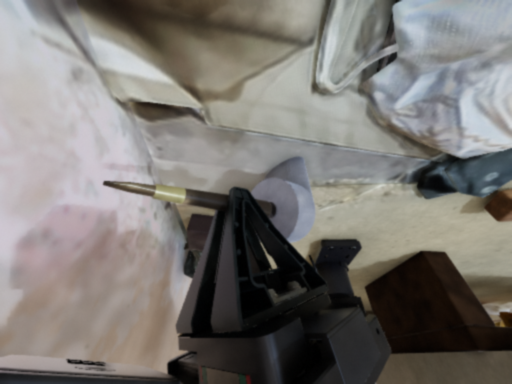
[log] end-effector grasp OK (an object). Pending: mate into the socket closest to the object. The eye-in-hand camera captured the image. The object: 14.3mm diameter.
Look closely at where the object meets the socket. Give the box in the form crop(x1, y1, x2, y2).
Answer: crop(200, 160, 300, 260)
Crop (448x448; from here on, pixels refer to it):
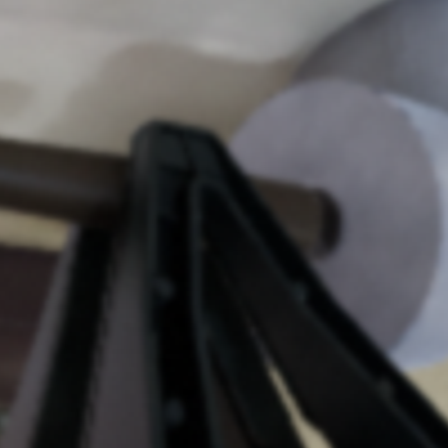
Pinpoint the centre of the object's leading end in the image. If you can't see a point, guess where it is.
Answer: (297, 221)
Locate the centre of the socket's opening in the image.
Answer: (310, 224)
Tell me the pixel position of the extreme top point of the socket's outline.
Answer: (314, 186)
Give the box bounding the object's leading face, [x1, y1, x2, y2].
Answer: [271, 184, 325, 259]
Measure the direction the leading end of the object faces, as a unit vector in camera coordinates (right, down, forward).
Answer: [0.74, 0.17, 0.65]
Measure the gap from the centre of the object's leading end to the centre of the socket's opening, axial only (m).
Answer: 0.0109
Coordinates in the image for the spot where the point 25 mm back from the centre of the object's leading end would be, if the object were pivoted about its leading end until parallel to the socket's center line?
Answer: (204, 211)
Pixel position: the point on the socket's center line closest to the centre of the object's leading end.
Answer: (275, 220)
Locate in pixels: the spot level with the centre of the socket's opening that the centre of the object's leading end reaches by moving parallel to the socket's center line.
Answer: (332, 225)
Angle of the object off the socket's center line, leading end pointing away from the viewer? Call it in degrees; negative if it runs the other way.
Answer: -7
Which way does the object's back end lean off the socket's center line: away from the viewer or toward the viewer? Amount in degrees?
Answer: 7 deg away
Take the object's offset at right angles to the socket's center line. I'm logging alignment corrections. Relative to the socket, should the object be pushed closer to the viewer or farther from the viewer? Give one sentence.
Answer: It should be pushed farther from the viewer.
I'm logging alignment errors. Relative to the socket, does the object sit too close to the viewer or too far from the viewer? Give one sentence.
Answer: It sits too close to the viewer.
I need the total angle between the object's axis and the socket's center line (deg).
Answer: 7
